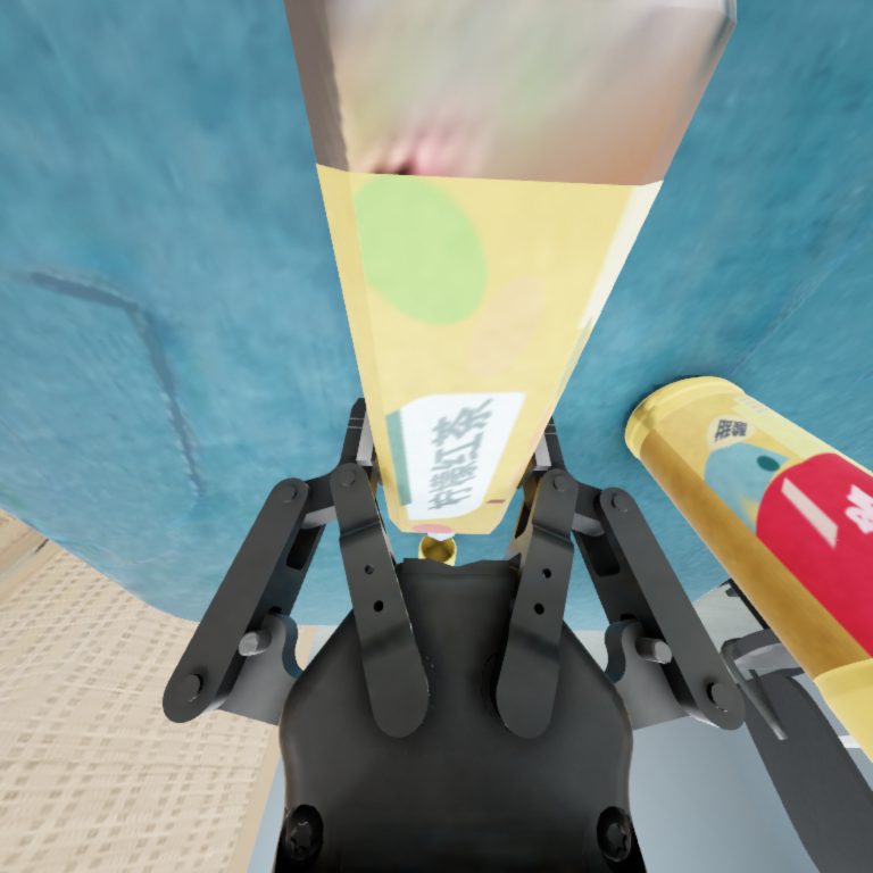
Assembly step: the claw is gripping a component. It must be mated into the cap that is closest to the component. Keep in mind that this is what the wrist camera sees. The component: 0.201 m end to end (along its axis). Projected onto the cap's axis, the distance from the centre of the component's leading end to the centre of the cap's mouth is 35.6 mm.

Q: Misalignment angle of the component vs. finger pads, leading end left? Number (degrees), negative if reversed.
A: 0
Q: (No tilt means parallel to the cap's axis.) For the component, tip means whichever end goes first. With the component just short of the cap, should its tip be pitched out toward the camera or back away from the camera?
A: Out toward the camera
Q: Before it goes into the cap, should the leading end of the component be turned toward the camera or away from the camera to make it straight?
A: toward
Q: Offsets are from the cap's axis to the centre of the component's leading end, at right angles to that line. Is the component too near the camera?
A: Yes
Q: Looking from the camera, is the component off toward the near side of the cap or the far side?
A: Near side
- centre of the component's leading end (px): (440, 523)
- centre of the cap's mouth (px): (437, 547)
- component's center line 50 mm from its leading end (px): (444, 486)
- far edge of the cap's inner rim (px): (439, 532)
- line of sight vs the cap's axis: 30°
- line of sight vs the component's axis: 24°
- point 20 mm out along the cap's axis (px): (439, 532)
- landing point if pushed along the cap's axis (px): (438, 551)
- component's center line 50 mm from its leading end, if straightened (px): (445, 473)
